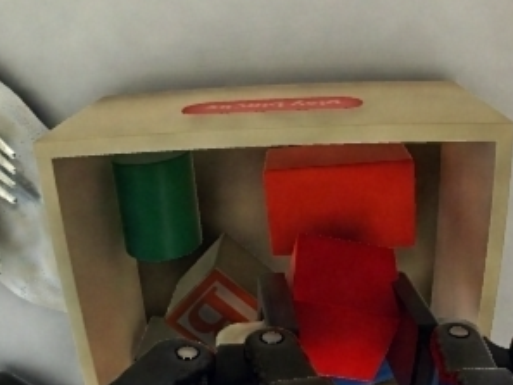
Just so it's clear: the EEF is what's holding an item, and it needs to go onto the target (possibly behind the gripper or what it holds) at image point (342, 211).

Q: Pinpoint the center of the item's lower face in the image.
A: (336, 274)
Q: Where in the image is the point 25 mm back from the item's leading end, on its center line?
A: (335, 334)
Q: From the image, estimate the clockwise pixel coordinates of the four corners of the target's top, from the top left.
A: (262, 172), (415, 161), (416, 247), (271, 258)
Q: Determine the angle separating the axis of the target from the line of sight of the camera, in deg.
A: 22 deg
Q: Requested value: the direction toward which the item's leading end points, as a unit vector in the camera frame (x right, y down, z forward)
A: [0.13, -0.61, 0.78]
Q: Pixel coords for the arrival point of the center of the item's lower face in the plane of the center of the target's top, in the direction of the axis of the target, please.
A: (334, 260)
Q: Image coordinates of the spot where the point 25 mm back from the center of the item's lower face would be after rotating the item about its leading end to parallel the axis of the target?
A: (340, 316)
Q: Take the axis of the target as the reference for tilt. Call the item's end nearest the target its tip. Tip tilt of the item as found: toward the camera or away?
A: As found, the tip is tilted 14° toward the camera.
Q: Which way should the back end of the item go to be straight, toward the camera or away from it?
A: Toward the camera, by 14°.
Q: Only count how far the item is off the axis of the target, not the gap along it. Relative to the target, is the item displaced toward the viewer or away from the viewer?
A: Away from the viewer
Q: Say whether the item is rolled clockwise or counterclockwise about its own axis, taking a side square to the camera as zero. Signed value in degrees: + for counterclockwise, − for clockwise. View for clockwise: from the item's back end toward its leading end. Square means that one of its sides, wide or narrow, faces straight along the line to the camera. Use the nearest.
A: -13
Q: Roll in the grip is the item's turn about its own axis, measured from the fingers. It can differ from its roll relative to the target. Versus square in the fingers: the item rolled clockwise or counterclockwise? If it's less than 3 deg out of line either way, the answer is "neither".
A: clockwise
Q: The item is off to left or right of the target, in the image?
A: Left
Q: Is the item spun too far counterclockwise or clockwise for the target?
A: Clockwise
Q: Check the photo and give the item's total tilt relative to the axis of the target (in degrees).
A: 15 deg
